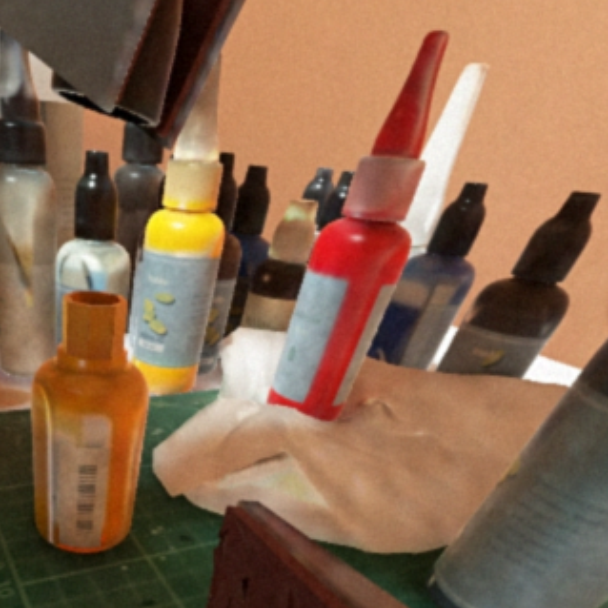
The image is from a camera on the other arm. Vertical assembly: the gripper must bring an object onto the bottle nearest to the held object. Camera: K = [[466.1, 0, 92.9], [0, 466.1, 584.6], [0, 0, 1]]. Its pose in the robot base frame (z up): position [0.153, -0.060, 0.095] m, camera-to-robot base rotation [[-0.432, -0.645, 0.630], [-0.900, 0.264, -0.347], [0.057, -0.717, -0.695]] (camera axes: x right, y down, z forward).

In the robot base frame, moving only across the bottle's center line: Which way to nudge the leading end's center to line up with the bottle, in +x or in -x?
+x
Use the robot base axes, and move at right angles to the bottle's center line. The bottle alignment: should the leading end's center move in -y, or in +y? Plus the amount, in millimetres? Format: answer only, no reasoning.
2.8 mm -y
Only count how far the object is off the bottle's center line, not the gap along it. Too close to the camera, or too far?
Too close.
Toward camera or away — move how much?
6.2 mm away from the camera.
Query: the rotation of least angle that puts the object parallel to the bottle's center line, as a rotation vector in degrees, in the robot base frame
[-11, 1, 0]
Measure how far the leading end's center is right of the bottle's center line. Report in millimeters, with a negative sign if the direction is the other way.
-0.1
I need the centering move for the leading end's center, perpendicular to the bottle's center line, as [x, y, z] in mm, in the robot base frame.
[5.5, -2.8, 0.0]
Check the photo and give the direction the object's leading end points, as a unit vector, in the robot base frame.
[0.02, 0.18, -0.98]
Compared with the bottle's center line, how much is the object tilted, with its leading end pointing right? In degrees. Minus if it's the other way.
-10.0
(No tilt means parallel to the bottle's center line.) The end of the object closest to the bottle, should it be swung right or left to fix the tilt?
It should be swung right.
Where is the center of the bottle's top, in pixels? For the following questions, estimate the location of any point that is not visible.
(95, 298)
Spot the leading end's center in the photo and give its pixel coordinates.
(104, 108)
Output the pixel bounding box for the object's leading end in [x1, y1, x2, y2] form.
[50, 88, 158, 127]
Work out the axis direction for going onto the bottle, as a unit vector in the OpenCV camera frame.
[-0.06, 0.72, 0.69]
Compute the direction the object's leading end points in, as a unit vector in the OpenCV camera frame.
[-0.23, 0.74, 0.63]
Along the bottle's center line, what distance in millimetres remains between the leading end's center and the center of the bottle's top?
30.2 mm
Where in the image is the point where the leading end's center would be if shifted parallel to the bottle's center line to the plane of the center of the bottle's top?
(94, 305)
